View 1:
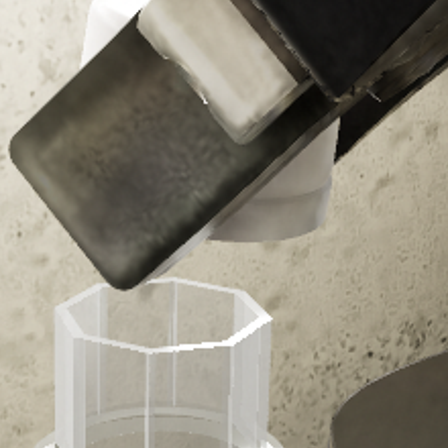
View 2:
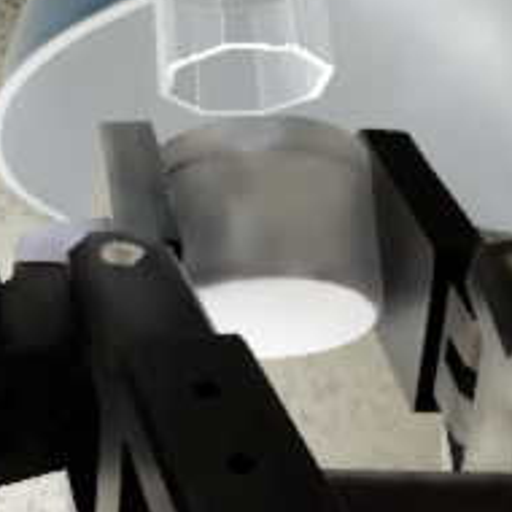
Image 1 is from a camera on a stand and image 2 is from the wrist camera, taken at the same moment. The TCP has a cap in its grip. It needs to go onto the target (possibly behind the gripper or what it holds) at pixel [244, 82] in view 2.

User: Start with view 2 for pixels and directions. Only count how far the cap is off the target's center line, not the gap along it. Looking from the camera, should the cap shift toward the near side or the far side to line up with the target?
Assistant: Far side
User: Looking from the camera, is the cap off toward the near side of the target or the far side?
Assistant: Near side
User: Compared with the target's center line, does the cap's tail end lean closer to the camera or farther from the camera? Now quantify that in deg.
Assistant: closer, 8.1°
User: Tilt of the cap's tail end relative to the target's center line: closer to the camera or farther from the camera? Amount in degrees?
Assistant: closer, 8.1°
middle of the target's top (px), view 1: [163, 312]
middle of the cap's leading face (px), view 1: [196, 193]
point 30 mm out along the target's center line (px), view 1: [165, 70]
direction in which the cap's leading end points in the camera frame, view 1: [-0.18, 0.92, 0.34]
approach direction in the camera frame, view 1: [-0.04, 0.95, 0.32]
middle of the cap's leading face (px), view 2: [254, 171]
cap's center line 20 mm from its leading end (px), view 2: [266, 308]
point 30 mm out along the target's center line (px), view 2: [260, 281]
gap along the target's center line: 16 mm
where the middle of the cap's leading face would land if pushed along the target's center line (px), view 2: [246, 70]
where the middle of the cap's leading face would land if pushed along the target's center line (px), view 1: [194, 316]
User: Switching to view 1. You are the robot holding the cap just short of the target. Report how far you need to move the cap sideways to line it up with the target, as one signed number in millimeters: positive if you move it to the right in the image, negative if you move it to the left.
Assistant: -4 mm
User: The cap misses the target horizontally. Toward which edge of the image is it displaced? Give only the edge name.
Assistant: right
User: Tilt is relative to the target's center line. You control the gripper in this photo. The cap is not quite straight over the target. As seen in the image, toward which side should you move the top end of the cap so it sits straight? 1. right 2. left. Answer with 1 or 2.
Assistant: 2
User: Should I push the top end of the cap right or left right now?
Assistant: Left
